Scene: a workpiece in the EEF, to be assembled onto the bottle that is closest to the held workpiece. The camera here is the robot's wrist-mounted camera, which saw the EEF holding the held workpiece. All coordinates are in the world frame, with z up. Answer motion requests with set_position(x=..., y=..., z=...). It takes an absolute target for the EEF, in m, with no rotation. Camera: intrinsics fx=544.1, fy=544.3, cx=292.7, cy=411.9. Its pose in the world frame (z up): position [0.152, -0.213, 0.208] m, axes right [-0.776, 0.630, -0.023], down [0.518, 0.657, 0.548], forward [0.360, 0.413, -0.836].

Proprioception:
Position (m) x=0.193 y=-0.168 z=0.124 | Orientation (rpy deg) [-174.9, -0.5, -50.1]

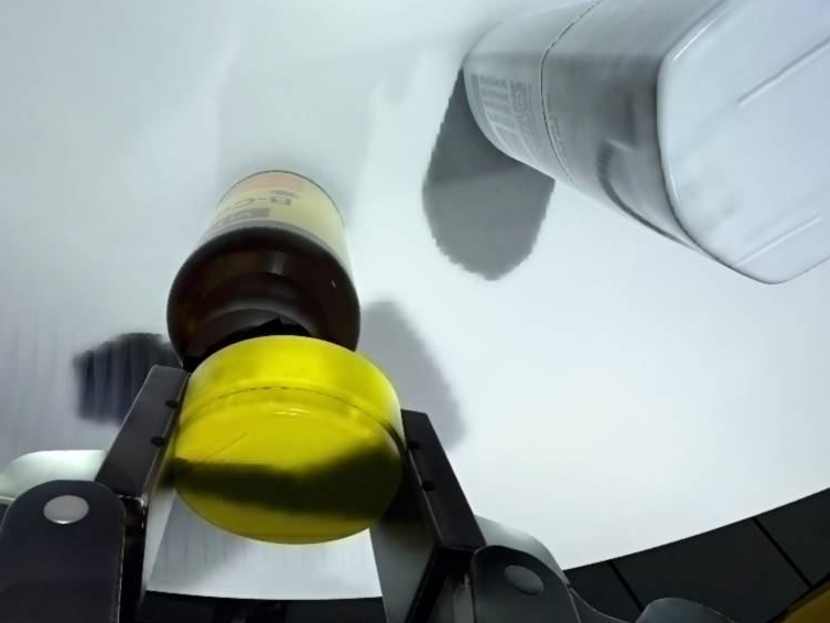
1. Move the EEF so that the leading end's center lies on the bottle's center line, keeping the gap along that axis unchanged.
set_position(x=0.201, y=-0.172, z=0.124)
